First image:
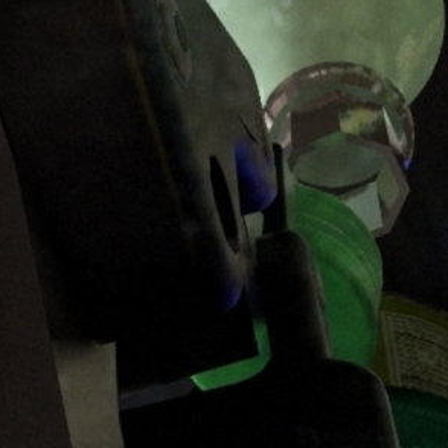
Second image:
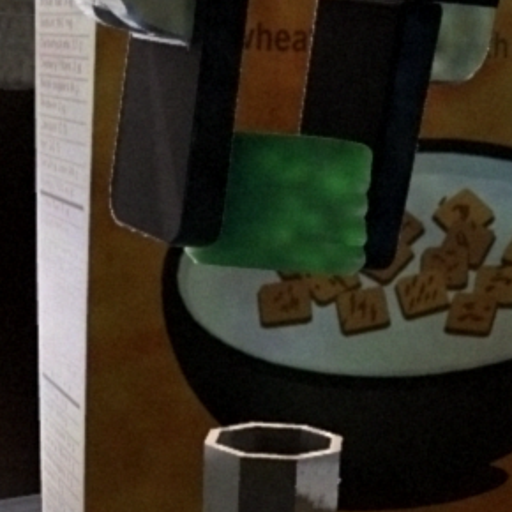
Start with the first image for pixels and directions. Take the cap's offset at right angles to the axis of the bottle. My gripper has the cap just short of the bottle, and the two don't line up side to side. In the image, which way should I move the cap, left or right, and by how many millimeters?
Right, 8.6 mm
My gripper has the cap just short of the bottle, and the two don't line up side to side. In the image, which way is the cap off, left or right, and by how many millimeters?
Left, 8.6 mm
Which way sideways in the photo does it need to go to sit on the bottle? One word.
right
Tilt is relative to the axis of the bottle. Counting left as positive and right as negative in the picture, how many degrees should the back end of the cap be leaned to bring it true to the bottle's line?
-6°
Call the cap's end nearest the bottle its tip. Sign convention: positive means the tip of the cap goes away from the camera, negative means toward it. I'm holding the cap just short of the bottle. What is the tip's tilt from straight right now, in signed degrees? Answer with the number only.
5
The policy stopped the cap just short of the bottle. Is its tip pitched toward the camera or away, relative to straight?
Its tip is pitched away from the camera.
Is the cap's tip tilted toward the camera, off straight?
No.
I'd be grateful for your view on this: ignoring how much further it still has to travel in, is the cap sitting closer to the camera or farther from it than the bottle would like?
closer
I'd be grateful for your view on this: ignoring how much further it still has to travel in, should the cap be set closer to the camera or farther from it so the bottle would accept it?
farther
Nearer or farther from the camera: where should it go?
farther
